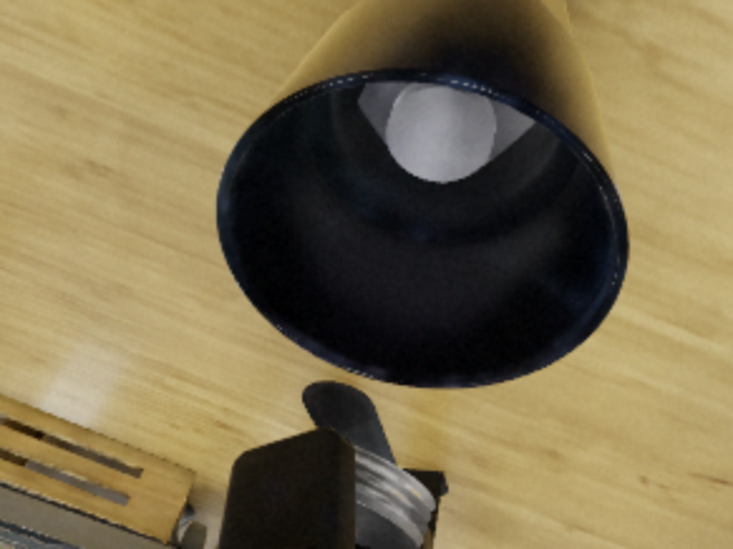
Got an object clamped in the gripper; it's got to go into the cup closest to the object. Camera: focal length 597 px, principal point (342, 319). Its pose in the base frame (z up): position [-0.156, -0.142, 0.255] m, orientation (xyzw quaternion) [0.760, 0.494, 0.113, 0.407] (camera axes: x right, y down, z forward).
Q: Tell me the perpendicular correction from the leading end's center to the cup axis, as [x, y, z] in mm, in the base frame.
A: [-22.3, 15.1, 0.0]
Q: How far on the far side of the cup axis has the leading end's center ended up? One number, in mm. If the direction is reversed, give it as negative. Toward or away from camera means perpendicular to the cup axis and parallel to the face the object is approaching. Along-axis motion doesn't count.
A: 26.9
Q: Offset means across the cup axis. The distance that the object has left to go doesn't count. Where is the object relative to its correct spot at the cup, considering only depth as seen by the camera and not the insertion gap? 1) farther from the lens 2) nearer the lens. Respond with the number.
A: 1
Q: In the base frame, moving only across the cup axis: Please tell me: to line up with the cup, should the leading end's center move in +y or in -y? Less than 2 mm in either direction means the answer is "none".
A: +y
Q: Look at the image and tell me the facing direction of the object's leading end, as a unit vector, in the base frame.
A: [-0.03, 0.23, -0.97]
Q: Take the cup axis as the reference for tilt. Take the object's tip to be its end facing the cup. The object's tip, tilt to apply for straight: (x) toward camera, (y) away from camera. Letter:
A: y
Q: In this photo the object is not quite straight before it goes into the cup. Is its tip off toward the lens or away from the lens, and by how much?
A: Toward the lens, 9°
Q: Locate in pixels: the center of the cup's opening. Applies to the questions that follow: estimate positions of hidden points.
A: (405, 268)
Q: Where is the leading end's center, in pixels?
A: (359, 475)
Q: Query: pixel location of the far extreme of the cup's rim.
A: (380, 377)
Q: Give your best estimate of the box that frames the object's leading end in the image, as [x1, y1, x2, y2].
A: [287, 433, 434, 514]
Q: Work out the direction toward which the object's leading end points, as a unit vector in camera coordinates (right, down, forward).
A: [0.40, -0.77, 0.49]
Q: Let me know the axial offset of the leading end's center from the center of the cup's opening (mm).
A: 30.7 mm
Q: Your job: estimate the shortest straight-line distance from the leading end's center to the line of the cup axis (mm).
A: 27.0 mm
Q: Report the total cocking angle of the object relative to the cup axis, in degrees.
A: 13°
